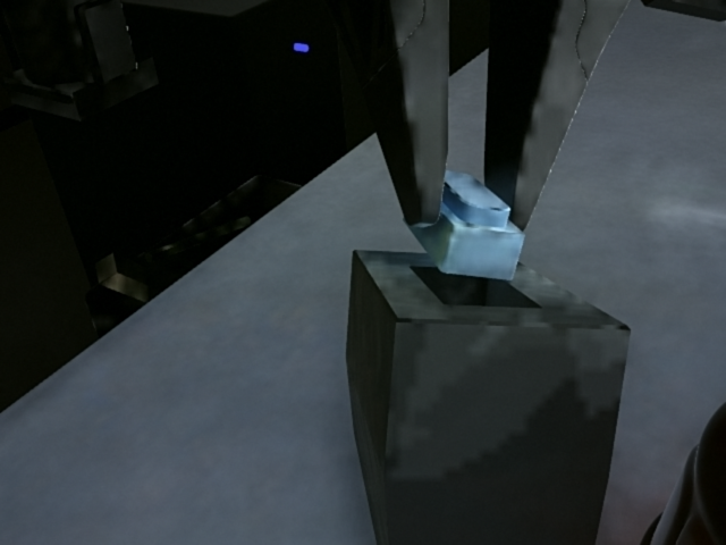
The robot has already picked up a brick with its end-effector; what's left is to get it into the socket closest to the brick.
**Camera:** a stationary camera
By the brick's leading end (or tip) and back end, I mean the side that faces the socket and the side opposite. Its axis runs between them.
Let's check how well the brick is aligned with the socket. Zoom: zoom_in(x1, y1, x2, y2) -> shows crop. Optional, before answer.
zoom_in(320, 110, 620, 410)
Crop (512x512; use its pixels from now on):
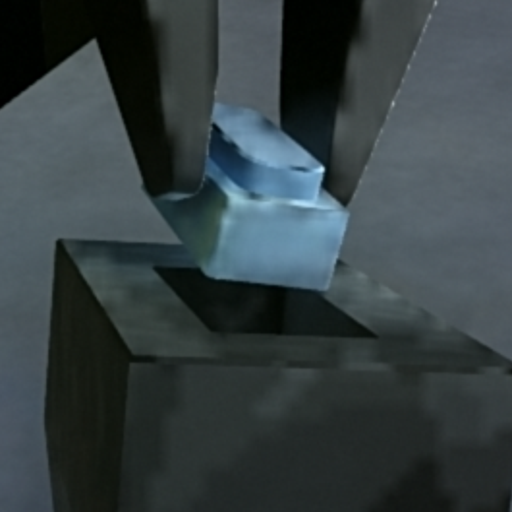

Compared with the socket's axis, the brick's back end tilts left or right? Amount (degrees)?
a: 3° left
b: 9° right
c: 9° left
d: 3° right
b

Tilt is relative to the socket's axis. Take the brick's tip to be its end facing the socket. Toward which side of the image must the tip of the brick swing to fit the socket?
Right

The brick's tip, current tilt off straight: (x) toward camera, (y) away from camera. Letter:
y

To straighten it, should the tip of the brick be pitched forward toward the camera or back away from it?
The tip should be pitched forward toward the camera.

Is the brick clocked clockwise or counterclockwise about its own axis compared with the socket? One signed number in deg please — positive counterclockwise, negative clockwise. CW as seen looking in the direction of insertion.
6

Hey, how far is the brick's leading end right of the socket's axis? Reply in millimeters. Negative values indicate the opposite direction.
-4.0

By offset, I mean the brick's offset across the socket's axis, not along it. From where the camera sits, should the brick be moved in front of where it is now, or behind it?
in front

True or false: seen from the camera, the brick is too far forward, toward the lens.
False

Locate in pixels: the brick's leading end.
(227, 235)

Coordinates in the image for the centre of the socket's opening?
(254, 298)

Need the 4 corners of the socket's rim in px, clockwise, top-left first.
(150, 266), (287, 272), (382, 338), (211, 332)

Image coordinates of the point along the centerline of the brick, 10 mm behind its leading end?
(246, 163)

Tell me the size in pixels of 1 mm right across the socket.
8.6

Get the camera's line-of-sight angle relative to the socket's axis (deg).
78°

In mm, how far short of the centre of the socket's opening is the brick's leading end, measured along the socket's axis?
4.2 mm

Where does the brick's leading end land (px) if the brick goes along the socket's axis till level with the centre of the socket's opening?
(224, 266)
